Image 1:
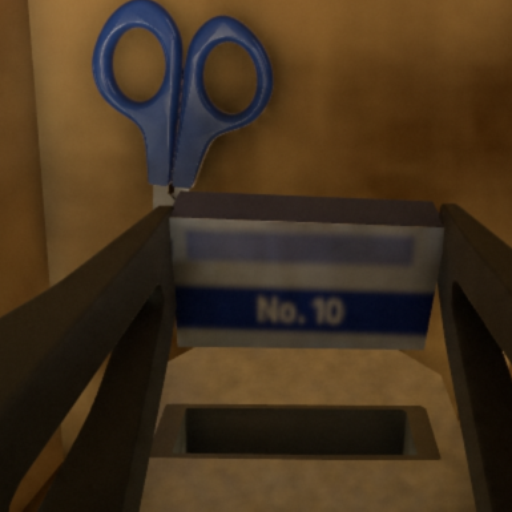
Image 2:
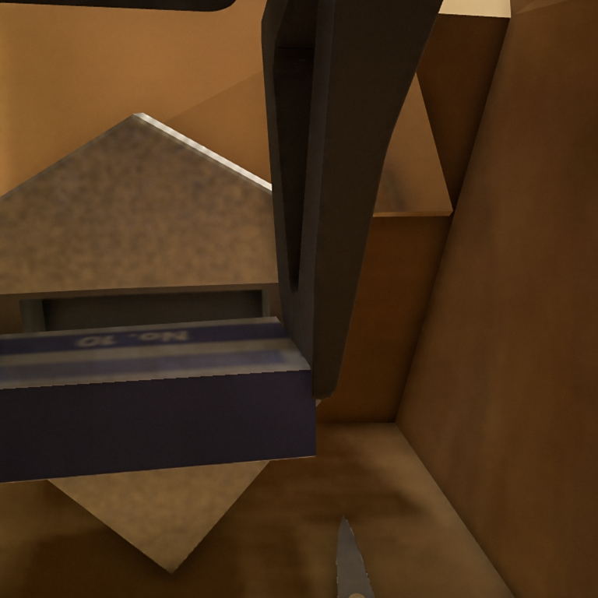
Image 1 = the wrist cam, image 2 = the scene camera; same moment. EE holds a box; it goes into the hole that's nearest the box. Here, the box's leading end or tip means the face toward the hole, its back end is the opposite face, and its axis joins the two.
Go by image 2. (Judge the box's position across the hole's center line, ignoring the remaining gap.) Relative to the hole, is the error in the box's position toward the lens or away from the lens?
Toward the lens

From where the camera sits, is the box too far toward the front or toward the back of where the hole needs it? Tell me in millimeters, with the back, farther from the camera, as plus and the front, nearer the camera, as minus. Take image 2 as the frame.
-3 mm

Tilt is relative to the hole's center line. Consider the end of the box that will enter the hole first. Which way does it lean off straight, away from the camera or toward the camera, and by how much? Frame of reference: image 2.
Away from the camera, 4°

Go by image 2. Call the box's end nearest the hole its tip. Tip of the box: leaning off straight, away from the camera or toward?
Away

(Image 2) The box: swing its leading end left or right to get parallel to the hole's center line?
Left

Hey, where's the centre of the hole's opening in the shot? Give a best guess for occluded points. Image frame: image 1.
x=296, y=430

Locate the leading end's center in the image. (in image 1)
x=303, y=330

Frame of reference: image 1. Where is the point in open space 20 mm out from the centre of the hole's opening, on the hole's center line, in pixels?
x=300, y=348

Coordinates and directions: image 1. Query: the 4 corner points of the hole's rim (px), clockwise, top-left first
x=185, y=407, x=405, y=409, x=417, y=455, x=171, y=454

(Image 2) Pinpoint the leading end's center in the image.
x=136, y=361

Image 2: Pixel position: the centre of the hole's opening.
x=150, y=325

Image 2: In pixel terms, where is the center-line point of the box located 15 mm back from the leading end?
x=126, y=394

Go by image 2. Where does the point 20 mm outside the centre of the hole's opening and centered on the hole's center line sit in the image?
x=143, y=363

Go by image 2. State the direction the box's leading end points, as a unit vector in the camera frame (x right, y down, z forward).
[-0.16, -0.23, 0.96]

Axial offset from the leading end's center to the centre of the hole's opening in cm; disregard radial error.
2.6 cm

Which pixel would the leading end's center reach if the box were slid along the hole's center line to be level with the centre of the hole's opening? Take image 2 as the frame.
x=147, y=311

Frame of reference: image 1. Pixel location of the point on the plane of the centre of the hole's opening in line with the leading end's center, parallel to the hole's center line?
x=298, y=440

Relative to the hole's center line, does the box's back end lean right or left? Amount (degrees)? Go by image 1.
0°
